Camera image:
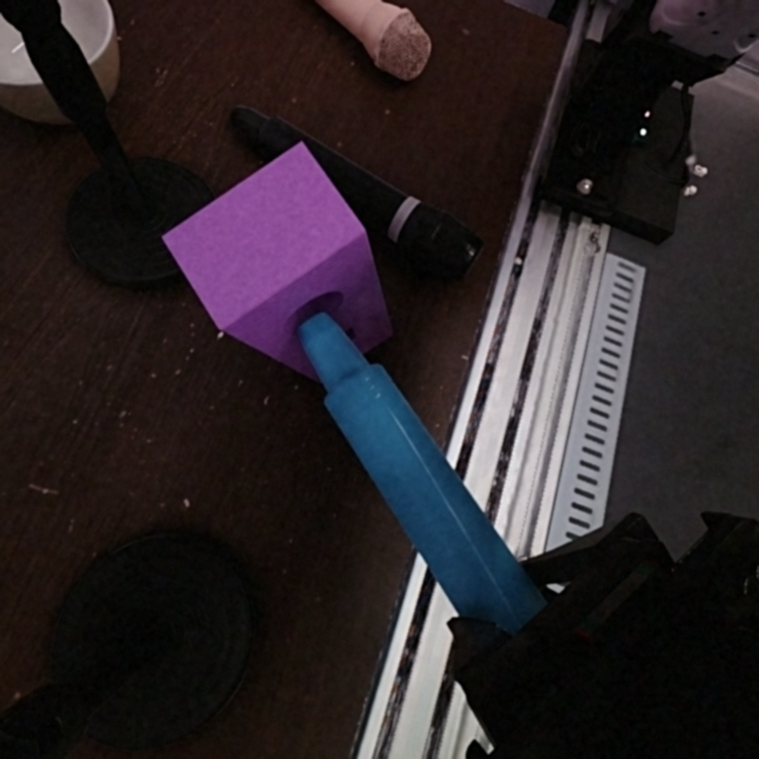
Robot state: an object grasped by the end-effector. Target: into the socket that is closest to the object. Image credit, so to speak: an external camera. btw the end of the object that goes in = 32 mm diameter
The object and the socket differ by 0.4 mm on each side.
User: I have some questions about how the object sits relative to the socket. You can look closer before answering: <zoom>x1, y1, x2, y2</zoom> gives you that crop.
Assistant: <zoom>230, 190, 570, 530</zoom>
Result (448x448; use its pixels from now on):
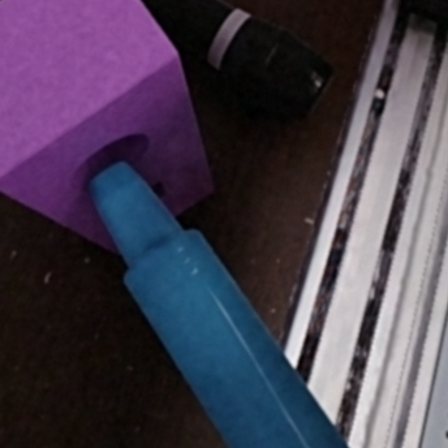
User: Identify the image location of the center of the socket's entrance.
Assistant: (110, 163)
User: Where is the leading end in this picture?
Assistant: (107, 175)
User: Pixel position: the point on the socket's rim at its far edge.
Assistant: (118, 176)
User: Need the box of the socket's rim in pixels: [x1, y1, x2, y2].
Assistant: [69, 133, 149, 191]
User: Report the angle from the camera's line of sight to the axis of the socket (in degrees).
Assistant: 69.6 degrees
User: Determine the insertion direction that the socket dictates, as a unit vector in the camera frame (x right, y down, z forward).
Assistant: [-0.55, -0.82, 0.16]
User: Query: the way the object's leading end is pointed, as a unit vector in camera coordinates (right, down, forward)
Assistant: [-0.55, -0.81, 0.18]
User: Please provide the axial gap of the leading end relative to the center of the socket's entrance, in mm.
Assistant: 1.0 mm
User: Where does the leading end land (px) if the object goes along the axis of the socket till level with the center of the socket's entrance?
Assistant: (106, 172)
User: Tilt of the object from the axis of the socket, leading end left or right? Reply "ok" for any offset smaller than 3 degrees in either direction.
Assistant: ok
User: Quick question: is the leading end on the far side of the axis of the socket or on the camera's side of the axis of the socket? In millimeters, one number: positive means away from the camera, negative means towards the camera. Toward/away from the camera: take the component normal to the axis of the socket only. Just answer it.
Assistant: 5.6
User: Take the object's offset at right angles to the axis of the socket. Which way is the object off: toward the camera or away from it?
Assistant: Away from the camera, 5.6 mm.
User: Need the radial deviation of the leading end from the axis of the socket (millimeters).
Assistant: 6.4 mm
